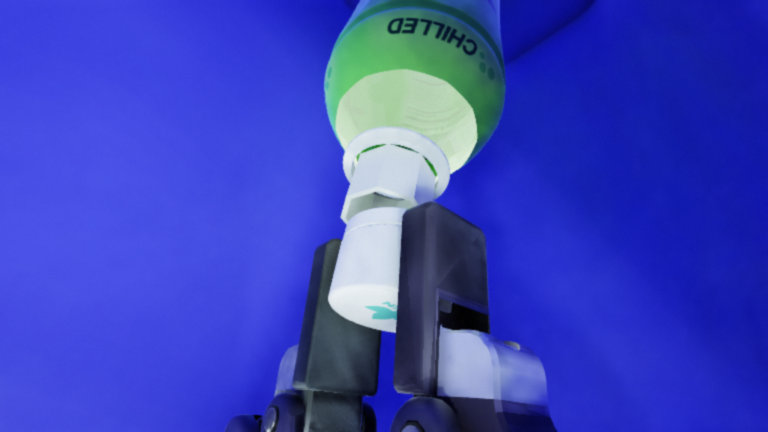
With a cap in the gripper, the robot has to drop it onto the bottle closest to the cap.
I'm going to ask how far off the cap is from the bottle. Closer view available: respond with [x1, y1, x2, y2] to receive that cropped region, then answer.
[290, 140, 510, 360]
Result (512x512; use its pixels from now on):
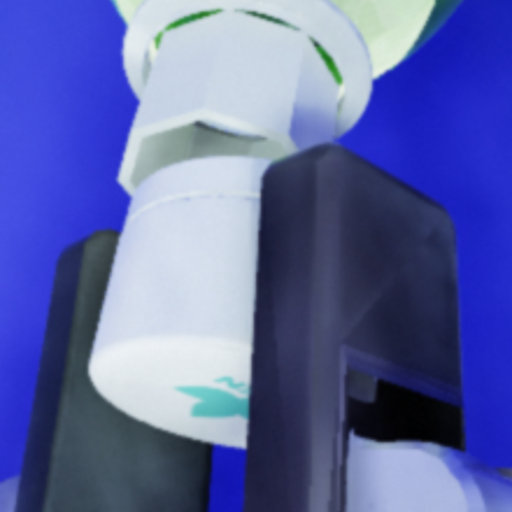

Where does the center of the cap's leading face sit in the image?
(259, 229)

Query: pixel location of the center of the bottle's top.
(219, 185)

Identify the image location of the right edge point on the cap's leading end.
(389, 254)

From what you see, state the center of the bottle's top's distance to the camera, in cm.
10.2 cm

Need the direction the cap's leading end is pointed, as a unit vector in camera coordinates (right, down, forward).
[0.17, -0.82, 0.54]

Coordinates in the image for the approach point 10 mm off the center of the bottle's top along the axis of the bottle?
(203, 254)

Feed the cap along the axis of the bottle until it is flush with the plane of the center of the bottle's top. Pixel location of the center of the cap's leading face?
(264, 202)

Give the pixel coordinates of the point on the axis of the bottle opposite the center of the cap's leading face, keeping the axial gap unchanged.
(212, 212)

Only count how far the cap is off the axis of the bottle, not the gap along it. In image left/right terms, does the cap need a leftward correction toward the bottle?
Yes

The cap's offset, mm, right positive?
5.6 mm

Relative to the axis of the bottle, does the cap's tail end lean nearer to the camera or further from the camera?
further

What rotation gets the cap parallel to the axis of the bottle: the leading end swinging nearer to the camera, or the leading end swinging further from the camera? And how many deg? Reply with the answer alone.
6.8 degrees further

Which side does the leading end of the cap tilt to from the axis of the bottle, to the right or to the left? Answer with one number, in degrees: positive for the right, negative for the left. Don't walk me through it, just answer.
-1.2

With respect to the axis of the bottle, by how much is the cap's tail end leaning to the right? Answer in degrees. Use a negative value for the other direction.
1.2

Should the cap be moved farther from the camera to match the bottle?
No
